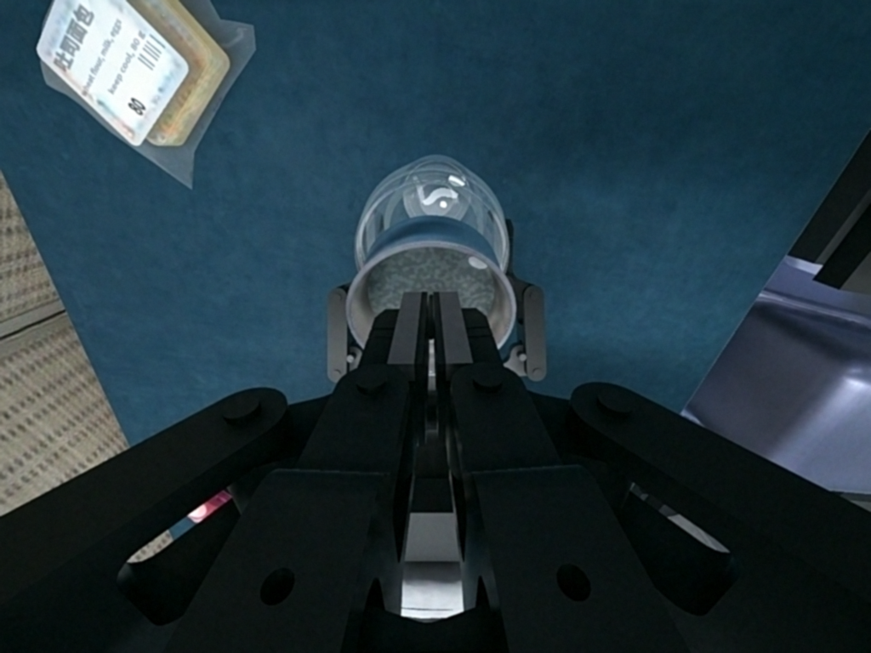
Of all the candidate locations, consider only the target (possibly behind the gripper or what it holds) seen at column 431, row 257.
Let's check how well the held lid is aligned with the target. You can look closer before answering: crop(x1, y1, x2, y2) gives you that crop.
crop(240, 120, 540, 420)
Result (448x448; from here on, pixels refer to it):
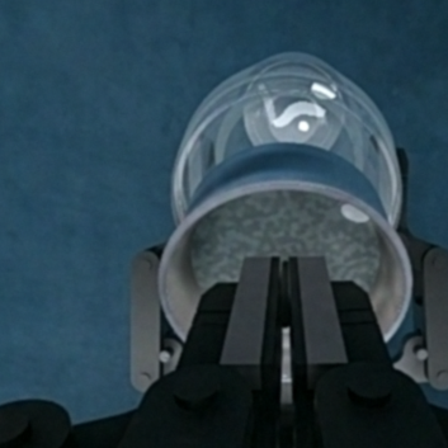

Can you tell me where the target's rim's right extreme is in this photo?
(387, 212)

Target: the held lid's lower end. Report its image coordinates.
(285, 240)

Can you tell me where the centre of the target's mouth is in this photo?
(286, 205)

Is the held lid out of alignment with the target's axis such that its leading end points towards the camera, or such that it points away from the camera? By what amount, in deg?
Towards, 11 degrees

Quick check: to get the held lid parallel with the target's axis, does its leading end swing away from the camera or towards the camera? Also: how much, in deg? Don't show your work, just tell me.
Away, 11 degrees

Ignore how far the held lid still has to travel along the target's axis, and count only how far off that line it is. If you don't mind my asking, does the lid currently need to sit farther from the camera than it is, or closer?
closer

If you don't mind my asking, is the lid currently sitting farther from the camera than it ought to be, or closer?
farther

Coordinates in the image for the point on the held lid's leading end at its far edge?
(280, 316)

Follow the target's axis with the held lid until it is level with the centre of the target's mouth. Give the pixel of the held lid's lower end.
(287, 215)

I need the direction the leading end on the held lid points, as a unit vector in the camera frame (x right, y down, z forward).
[-0.01, -0.65, 0.76]

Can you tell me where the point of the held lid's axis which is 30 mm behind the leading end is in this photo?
(285, 326)

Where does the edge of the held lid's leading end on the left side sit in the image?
(184, 235)
